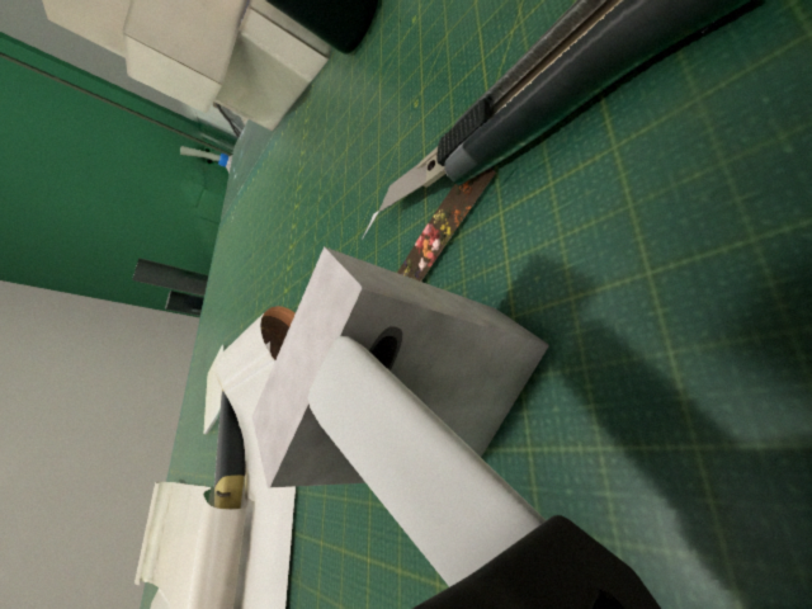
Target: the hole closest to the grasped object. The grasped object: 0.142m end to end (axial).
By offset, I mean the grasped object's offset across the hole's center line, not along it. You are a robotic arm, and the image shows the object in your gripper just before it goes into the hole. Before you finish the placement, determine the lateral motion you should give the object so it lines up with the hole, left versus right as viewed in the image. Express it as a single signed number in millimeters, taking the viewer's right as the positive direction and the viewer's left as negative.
+9 mm
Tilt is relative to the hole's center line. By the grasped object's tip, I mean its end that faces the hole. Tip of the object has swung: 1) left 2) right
1
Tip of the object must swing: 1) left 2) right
2
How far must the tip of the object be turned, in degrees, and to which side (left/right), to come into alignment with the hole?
11 degrees, right
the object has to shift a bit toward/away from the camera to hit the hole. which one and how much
away, 13 mm
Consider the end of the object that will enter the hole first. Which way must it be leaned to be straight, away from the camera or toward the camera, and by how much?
Away from the camera, 20°
